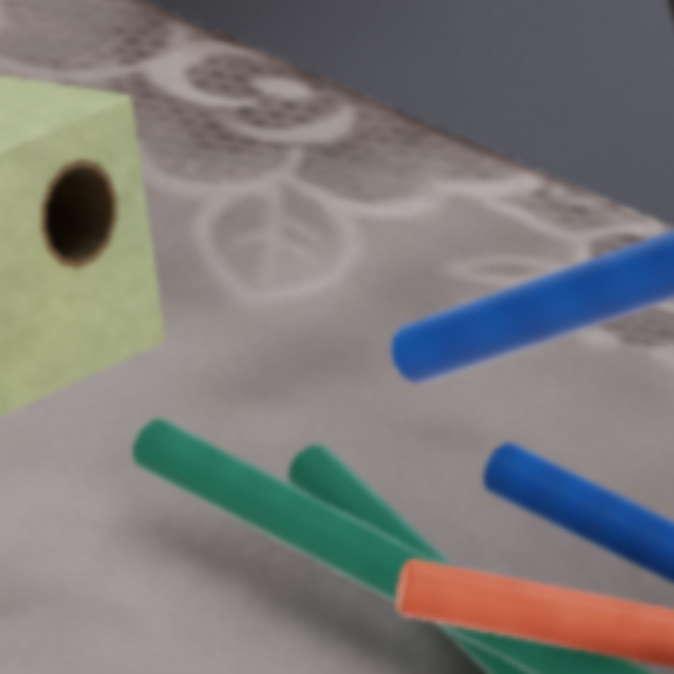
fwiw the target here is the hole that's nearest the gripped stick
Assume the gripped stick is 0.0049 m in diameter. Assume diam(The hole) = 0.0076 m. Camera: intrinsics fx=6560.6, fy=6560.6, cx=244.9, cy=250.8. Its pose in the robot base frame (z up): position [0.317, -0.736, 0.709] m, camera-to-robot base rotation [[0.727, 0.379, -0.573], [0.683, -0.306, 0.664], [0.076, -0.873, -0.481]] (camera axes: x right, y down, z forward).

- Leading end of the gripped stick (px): [413, 354]
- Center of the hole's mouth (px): [79, 213]
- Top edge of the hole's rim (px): [87, 166]
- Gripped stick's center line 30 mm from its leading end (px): [654, 271]
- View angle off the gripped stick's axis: 39°
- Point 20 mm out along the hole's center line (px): [259, 243]
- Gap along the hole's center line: 31.5 mm
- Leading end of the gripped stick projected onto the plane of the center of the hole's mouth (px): [125, 303]
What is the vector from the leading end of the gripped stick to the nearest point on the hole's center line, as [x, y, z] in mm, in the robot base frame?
[-2.4, -3.6, 8.4]
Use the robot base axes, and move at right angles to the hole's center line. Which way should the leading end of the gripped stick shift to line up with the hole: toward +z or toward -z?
+z
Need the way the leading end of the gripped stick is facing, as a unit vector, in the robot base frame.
[-0.79, 0.07, -0.61]
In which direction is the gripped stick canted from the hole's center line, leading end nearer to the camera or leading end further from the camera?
Further
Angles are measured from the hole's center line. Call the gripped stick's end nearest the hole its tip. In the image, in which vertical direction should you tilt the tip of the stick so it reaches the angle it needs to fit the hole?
Up
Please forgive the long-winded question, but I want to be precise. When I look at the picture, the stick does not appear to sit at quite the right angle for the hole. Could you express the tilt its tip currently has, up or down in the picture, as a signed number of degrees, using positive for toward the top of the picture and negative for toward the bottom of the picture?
-18°
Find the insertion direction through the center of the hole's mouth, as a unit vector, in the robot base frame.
[-0.96, 0.00, -0.28]
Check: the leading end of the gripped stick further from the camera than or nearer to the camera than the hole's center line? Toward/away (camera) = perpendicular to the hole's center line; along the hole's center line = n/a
Further
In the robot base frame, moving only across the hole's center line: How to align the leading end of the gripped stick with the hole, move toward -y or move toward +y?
-y
